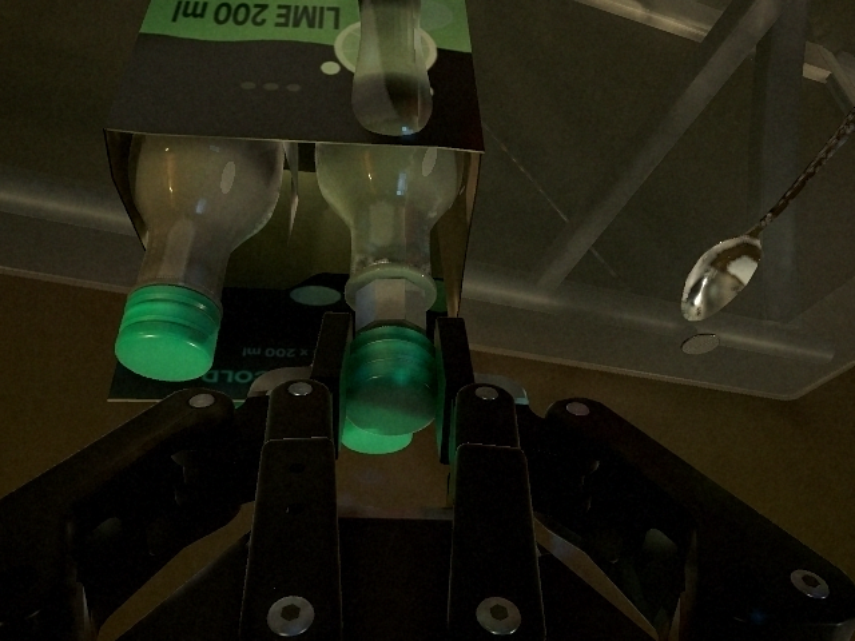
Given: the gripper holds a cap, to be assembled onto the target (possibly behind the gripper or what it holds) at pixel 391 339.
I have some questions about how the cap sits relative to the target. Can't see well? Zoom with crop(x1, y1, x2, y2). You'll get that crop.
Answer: crop(310, 290, 490, 470)
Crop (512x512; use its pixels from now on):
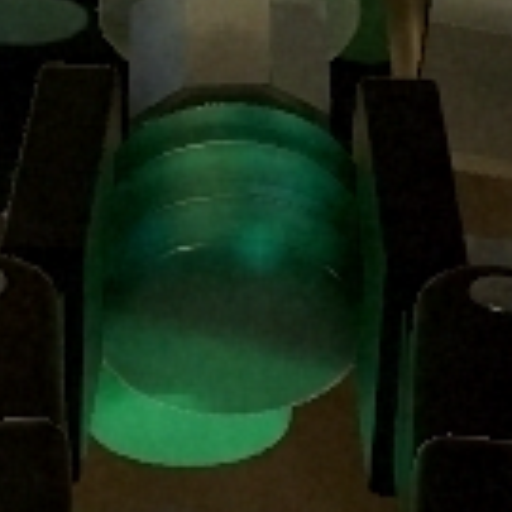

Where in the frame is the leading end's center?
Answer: (231, 200)

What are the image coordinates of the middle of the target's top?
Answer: (230, 140)

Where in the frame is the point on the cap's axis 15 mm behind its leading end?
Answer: (230, 321)

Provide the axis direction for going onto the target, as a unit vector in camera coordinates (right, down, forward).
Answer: [-0.03, -0.83, 0.56]

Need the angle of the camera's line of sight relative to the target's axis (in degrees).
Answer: 58°

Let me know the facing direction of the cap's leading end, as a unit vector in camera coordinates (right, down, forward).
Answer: [-0.04, -0.67, 0.74]

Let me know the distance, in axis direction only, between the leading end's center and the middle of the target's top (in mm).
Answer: 5.4 mm

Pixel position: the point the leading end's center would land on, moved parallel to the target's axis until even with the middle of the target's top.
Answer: (231, 151)

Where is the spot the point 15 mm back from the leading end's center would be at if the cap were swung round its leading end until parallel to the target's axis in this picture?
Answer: (230, 344)

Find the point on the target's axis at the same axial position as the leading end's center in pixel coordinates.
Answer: (230, 189)

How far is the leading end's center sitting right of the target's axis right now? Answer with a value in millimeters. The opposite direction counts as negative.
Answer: 0.0

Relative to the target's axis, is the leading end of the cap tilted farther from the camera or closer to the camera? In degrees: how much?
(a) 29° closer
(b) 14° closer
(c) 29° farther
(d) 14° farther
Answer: d

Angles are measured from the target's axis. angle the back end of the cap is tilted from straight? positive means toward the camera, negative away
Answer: +14°

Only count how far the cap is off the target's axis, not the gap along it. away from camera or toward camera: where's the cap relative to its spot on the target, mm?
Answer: away from camera, 1.9 mm

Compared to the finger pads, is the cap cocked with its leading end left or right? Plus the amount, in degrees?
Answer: left, 1°
